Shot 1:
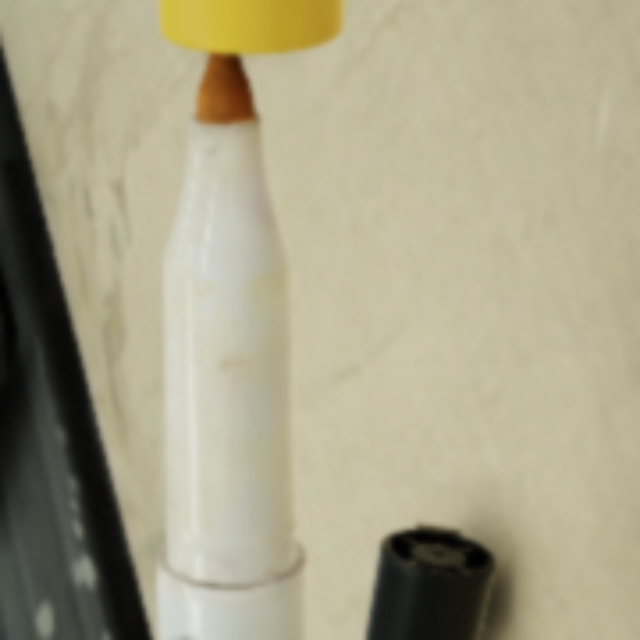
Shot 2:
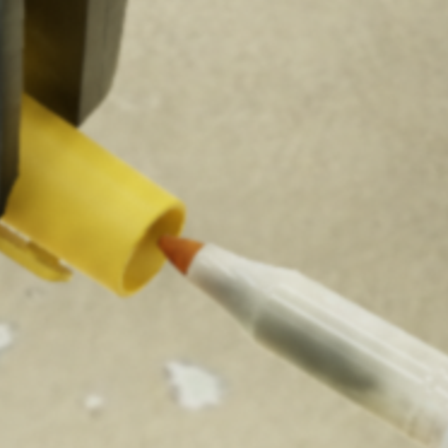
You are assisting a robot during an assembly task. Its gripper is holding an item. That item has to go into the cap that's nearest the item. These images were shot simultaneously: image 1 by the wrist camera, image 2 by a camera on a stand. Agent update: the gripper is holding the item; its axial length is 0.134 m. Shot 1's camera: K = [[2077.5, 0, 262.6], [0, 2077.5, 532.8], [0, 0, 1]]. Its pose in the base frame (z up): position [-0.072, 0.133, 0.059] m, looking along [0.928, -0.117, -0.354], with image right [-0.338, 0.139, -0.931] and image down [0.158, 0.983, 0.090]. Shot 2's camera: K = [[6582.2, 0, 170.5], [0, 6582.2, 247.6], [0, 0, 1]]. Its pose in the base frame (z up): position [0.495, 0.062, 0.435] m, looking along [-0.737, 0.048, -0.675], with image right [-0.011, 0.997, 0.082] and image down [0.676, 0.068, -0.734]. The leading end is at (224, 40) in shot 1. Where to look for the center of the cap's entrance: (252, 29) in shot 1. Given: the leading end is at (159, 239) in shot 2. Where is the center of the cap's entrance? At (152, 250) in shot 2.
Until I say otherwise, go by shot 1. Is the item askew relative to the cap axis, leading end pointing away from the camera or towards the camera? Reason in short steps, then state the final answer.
Leading end at (224, 40)
30 mm back along its center line: (231, 504)
If it were straight, that would be at (237, 492)
The difference has a component of 11.9 px towards the camera
At about 7.16 px/mm, that's 11.9 / 7.16 = 1.7 mm
Its back end leans asin(1.7 / 30) = 3° that way, so its leading end points away from the camera
Answer: Away
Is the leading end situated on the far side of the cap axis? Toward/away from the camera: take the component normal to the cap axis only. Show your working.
Shot 1: leading end at (224, 40), cap at (252, 29)
Shot 2: leading end at (159, 239), cap at (152, 250)
Let g be the gap along the axis, d the offset away from shot 1's camera, and s the offset to the right in shot 1
s ≈ -1.6 mm
In shot 1 it looks 0.6 mm out along the axis: 0.96 g - 0.26 d = 0.6
In shot 2 it looks -1.2 mm across the axis (down is positive): 0.93 d + 0.36 s = -1.2
Solving: g = 0.4 mm, d = -0.7 mm
Answer: No
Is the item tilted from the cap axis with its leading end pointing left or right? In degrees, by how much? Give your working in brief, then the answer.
Leading end at (224, 40)
30 mm back along its center line: (231, 504)
If it were straight, that would be at (237, 492)
The difference has a component of 5.9 px left
At about 15.31 px/mm, that's 5.9 / 15.31 = 0.4 mm
Its back end leans asin(0.4 / 30) = 1° that way, so its leading end points right
Answer: Right, 1°
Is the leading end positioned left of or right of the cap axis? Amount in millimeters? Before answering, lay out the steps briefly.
Leading end at (224, 40), cap at (252, 29)
Gap along the axis ≈ 0.4 mm
Pushed straight in, it lands at (224, 33)
Its miss has a component of 27.8 px left
Scale that way ≈ 17.02 px/mm
Offset = 27.8 / 17.02 = 1.6 mm
Answer: Left, 1.6 mm
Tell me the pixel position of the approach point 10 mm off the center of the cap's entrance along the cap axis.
(255, 192)
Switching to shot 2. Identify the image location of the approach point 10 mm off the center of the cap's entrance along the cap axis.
(236, 306)
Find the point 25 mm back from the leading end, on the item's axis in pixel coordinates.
(379, 368)
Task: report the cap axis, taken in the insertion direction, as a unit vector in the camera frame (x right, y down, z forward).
[-0.79, -0.53, 0.31]
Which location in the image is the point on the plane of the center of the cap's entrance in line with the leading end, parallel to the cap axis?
(155, 237)
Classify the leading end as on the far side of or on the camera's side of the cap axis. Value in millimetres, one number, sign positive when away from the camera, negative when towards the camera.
-1.3
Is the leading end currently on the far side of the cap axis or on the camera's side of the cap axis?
Camera's side
